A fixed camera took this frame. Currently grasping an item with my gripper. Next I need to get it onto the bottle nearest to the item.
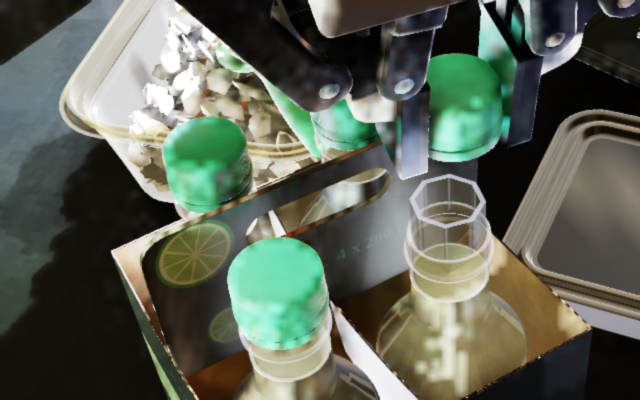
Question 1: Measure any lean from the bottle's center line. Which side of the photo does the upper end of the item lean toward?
The left.
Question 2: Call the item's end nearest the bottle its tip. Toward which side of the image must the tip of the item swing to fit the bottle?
Left
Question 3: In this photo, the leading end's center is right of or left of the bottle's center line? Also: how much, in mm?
2.5 mm right
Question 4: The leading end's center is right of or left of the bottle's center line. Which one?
Right
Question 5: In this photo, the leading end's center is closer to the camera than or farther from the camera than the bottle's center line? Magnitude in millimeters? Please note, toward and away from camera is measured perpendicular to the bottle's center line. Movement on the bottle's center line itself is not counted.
12.9 mm farther
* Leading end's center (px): [455, 131]
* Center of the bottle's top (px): [447, 200]
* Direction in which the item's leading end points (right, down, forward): [0.13, 0.71, 0.69]
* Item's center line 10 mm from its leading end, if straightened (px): [454, 103]
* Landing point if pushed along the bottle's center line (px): [455, 167]
